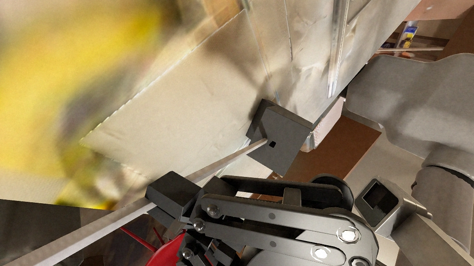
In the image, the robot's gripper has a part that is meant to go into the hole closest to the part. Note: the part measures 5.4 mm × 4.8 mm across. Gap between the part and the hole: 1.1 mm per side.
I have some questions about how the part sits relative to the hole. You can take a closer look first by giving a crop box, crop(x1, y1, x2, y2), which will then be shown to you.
crop(190, 80, 290, 180)
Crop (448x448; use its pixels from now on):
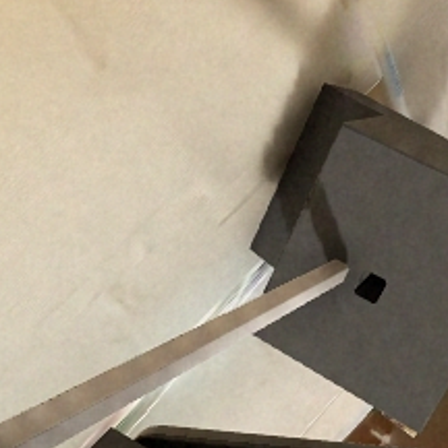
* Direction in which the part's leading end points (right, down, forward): [0.49, -0.15, 0.86]
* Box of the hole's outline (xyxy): [352, 268, 388, 305]
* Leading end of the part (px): (338, 270)
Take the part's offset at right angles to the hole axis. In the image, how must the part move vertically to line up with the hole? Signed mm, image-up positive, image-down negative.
-4.4 mm
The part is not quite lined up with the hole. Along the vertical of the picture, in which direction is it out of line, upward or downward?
Upward
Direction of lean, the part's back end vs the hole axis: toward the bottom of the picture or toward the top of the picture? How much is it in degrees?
1° up
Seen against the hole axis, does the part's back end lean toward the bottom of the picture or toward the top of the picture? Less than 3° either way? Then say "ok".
ok
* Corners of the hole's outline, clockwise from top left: (364, 268), (388, 281), (375, 305), (352, 292)
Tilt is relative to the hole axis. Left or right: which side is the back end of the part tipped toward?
Left
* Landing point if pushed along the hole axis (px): (341, 268)
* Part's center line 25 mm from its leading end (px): (302, 289)
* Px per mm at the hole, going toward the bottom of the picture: 3.6
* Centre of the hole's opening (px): (370, 287)
